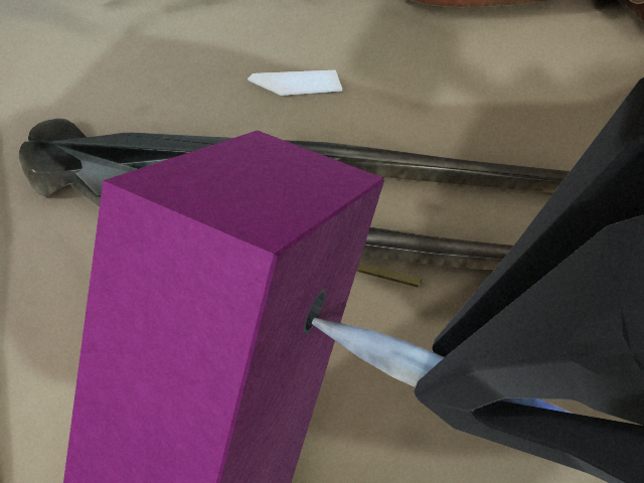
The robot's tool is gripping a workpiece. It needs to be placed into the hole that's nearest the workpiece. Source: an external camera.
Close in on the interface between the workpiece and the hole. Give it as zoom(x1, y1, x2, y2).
zoom(250, 220, 430, 400)
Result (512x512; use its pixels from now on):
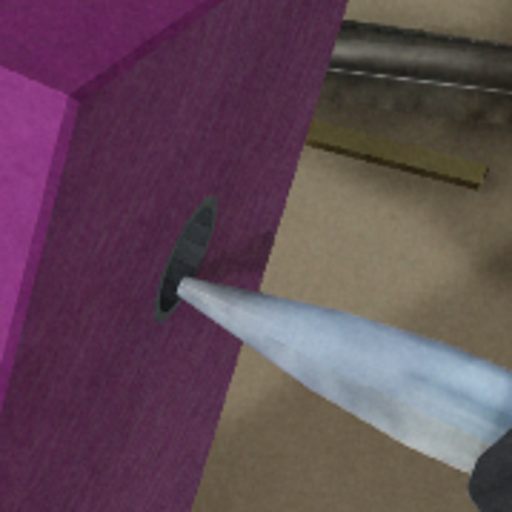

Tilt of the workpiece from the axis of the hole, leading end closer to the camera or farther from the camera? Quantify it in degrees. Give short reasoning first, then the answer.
If it were straight, the workpiece would be seen about 76° from end-on
It's seen about 81° from end-on
Its rear end leans 81 - 76 = 5° farther from the camera, so its leading end points closer to the camera
So: Closer, 5°

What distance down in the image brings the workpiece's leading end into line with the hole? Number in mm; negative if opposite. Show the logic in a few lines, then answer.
Leading end at [180, 285], hole at [186, 259]
Gap along the axis ≈ 0.4 mm
Pushed straight in, it lands at [176, 283]
Its miss has a component of 26.0 px down in the image
Scale that way ≈ 12.23 px/mm
Offset = 26.0 / 12.23 = 2.1 mm
So: -2.1
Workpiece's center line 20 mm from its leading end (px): [406, 384]
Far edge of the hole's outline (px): [198, 265]
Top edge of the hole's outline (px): [209, 206]
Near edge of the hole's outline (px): [173, 253]
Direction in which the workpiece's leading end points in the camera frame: [-0.91, -0.38, 0.18]
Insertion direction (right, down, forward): [-0.89, -0.37, 0.27]
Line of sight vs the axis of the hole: 76°
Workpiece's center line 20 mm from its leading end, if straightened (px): [403, 386]
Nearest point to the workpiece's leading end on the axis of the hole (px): [190, 261]
